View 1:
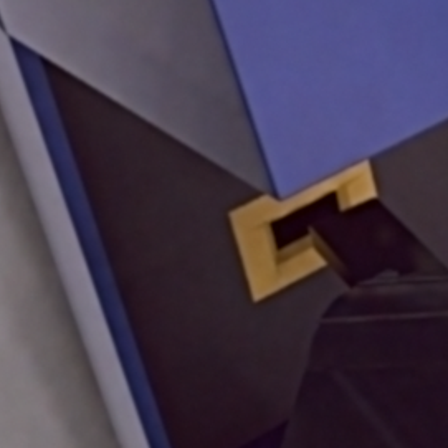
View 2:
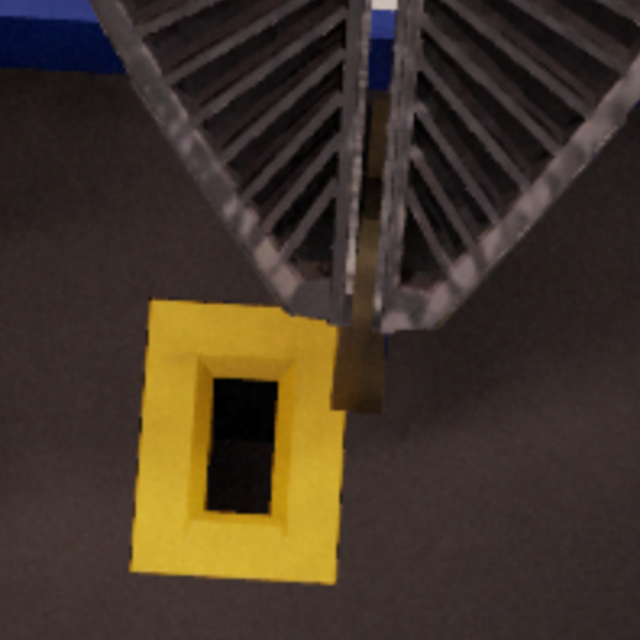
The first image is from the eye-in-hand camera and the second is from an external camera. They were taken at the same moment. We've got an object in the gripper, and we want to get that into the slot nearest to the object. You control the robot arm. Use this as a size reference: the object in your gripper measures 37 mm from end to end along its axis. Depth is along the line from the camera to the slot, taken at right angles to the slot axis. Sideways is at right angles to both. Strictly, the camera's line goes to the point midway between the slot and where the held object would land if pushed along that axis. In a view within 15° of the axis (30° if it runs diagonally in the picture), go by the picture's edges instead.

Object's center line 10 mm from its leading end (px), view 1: (373, 252)
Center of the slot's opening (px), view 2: (241, 439)
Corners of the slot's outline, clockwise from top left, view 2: (203, 359), (291, 365), (280, 520), (192, 514)
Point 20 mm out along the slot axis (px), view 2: (243, 350)

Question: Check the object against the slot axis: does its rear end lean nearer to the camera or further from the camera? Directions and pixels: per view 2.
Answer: Further
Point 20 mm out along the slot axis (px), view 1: (370, 277)
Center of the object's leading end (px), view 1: (344, 222)
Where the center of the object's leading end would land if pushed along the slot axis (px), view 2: (355, 433)

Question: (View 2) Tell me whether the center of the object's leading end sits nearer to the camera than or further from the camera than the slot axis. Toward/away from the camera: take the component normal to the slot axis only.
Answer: Further
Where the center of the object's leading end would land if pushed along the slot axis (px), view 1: (291, 177)
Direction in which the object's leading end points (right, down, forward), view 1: [-0.45, -0.25, 0.86]
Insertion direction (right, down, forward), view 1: [-0.51, -0.23, 0.83]
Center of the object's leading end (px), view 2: (360, 352)
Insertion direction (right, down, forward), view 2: [-0.02, 0.43, 0.90]
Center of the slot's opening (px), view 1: (310, 223)

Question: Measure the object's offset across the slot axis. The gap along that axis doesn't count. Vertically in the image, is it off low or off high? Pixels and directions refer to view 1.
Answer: High

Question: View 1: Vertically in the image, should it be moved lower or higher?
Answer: Lower
